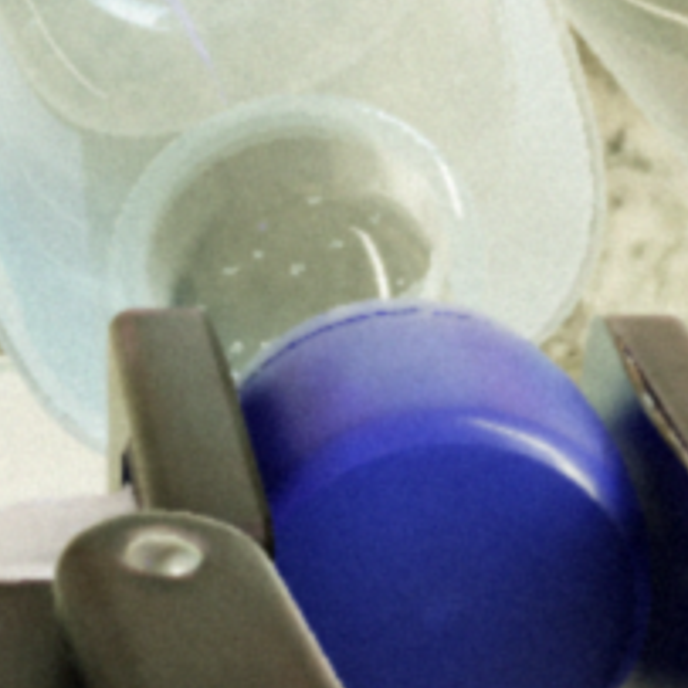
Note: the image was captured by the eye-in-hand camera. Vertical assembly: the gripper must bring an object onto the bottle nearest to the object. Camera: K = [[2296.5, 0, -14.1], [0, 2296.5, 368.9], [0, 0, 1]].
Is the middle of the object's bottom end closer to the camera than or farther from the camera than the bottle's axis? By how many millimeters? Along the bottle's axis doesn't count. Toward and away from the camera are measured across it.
farther, 2 mm
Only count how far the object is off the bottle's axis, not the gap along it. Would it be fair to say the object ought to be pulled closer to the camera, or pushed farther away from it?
pulled
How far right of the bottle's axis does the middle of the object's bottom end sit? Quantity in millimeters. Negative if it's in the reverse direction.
+2
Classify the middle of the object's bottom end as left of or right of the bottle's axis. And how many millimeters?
right, 2 mm
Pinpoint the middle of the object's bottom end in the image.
[389, 469]
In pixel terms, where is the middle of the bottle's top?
[322, 361]
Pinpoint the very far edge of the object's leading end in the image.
[437, 629]
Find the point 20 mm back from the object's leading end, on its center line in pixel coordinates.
[435, 605]
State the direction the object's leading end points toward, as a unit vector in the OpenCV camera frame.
[0.01, -0.41, 0.91]
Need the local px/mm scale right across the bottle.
12.5
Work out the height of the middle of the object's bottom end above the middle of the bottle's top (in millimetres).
17 mm
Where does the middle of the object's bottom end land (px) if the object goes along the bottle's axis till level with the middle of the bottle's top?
[358, 377]
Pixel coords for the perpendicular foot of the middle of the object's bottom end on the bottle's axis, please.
[349, 452]
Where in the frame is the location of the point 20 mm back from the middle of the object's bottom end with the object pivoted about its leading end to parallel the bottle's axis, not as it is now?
[433, 605]
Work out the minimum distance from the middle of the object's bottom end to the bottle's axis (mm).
3 mm
